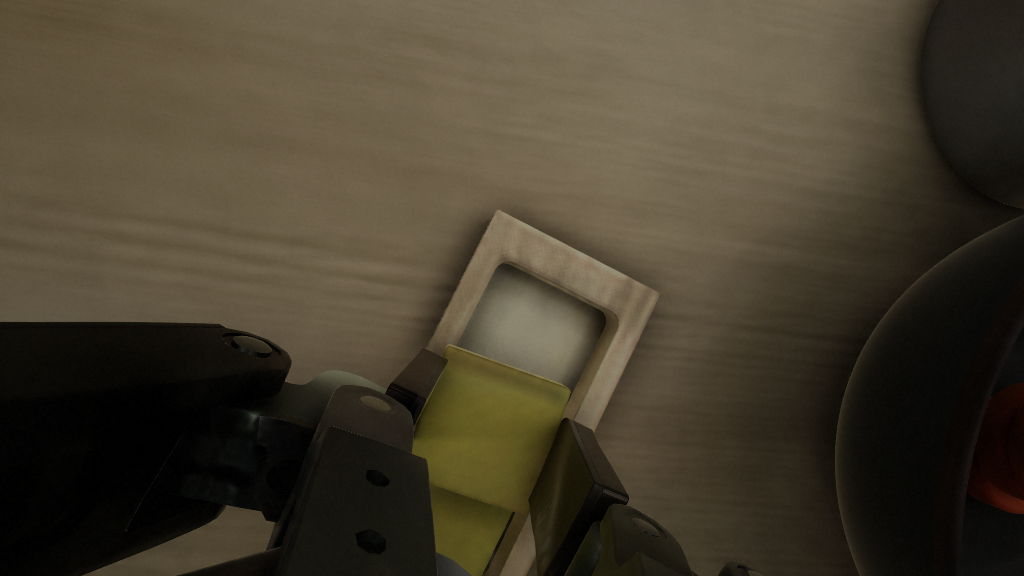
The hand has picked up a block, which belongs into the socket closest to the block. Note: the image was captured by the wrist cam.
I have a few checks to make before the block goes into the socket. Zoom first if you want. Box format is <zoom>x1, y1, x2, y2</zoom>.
<zoom>190, 46, 720, 576</zoom>
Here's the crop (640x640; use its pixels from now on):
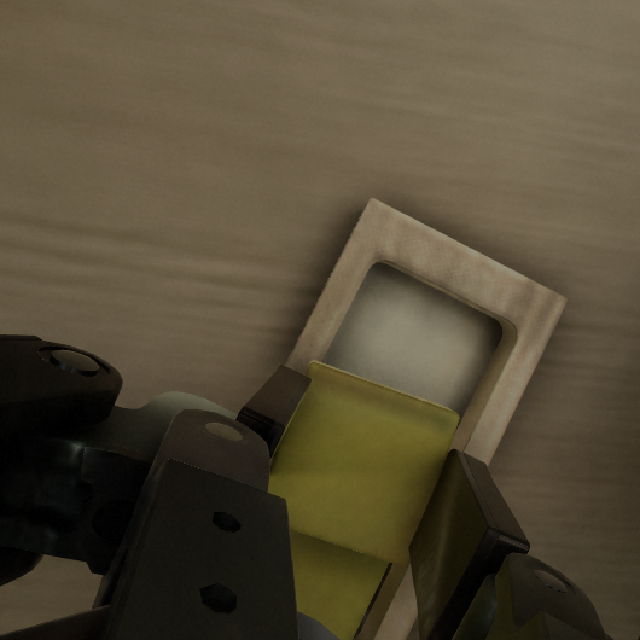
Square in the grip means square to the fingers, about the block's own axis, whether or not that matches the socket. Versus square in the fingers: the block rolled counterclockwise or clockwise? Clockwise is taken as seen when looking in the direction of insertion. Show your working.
Across its leading end, its midline runs from (284, 429) to (426, 478)
Square in the fingers, that would run from (288, 421) to (423, 486)
So it's rolled about 6° counterclockwise
Answer: Counterclockwise
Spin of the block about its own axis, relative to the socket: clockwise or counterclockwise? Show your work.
Across its leading end, its midline runs from (284, 429) to (426, 478)
Matched to the socket, that would run from (287, 421) to (423, 485)
So it's rolled about 6° counterclockwise
Answer: Counterclockwise
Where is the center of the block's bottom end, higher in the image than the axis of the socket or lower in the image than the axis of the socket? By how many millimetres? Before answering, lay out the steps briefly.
Leading end at (356, 454), socket at (414, 366)
Gap along the axis ≈ 9.9 mm
Pushed straight in, it lands at (353, 442)
Its miss has a component of 74.1 px toward the bottom of the picture
Scale that way ≈ 4.28 px/mm
Offset = 74.1 / 4.28 = 17.3 mm
Answer: 17.3 mm lower
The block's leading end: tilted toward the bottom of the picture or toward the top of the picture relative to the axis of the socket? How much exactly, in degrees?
5 degrees down
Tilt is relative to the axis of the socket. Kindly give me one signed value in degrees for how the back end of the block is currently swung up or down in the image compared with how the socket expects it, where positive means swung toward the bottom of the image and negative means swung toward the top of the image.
-5°
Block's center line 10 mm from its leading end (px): (359, 464)
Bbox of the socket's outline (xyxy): [299, 253, 523, 477]
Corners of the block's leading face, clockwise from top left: (310, 358), (450, 408), (402, 550), (257, 502)
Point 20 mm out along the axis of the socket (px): (430, 380)
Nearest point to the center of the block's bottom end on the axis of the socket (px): (421, 372)
